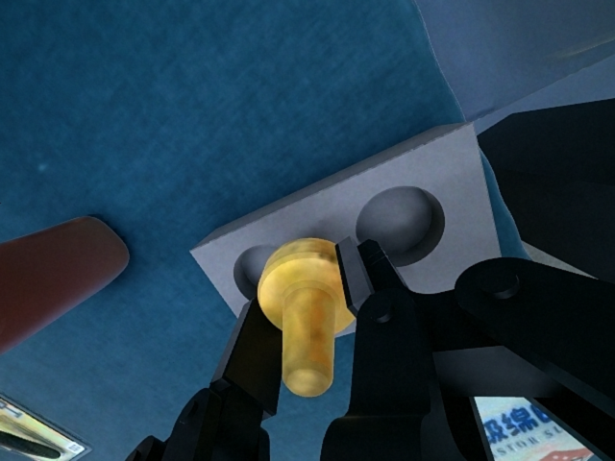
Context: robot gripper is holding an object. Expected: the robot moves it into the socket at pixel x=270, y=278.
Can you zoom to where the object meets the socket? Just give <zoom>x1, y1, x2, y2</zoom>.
<zoom>190, 141, 510, 461</zoom>
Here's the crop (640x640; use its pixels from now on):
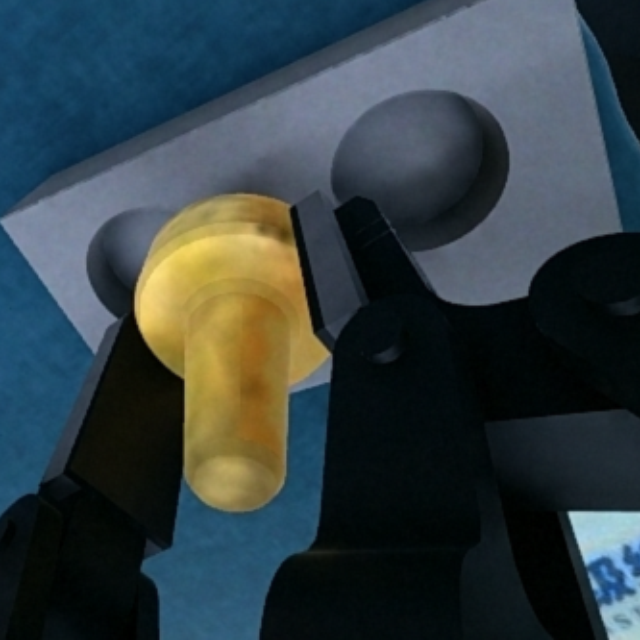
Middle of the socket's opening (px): (160,275)
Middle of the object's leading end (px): (241,277)
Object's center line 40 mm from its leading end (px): (229,440)
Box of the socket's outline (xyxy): [86, 206, 235, 335]
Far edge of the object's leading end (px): (218,348)
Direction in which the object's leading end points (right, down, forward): [0.05, -0.37, 0.93]
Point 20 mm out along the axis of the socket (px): (142,321)
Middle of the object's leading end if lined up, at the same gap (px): (139,328)
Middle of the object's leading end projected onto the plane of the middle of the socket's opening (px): (246,229)
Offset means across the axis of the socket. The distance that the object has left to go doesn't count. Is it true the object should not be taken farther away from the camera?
No
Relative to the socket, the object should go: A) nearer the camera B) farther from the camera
B
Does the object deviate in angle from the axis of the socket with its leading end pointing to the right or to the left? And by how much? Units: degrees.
Left, 1 degree
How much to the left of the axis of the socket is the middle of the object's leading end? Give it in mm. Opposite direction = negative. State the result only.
-19.7
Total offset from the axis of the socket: 29.0 mm
